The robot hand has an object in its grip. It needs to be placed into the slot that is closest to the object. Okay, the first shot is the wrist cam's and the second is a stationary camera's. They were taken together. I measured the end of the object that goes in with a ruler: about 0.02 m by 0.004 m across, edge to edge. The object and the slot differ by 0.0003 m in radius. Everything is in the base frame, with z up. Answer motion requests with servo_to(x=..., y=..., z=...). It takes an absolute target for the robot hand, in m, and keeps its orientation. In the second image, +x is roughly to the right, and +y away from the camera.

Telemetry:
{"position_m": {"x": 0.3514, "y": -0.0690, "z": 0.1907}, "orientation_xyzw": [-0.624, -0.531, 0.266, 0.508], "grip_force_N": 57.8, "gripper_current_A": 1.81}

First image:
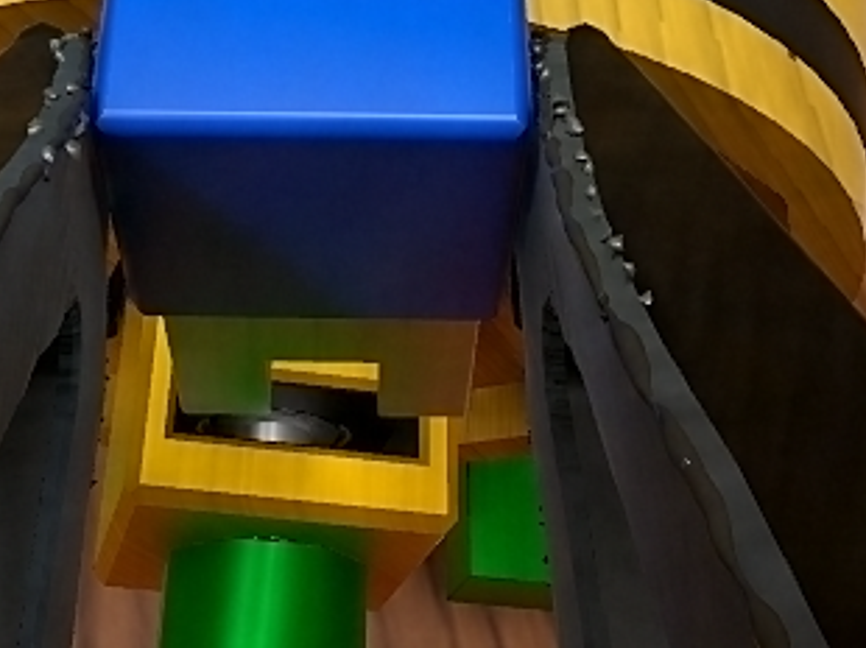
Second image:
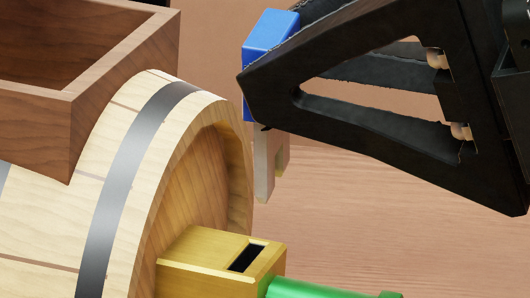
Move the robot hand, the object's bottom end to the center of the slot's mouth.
servo_to(x=0.3457, y=-0.0647, z=0.1672)
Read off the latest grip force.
57.8 N
